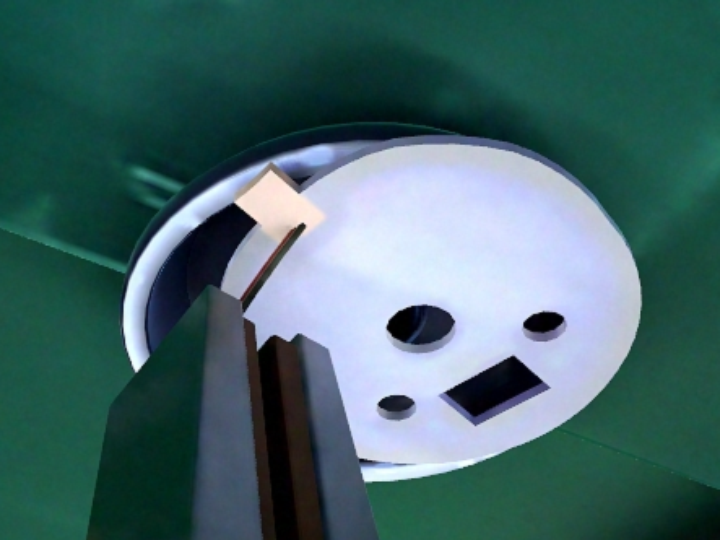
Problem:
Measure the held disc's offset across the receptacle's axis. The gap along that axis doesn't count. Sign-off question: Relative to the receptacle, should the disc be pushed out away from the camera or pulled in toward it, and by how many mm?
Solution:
Out away from the camera, 8.4 mm

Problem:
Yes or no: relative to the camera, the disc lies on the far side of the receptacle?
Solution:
No

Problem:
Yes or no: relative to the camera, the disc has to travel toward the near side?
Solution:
No

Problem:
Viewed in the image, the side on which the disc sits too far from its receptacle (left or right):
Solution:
Right

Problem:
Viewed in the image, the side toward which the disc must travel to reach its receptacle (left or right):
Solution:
Left

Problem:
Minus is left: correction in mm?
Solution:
-6.1 mm
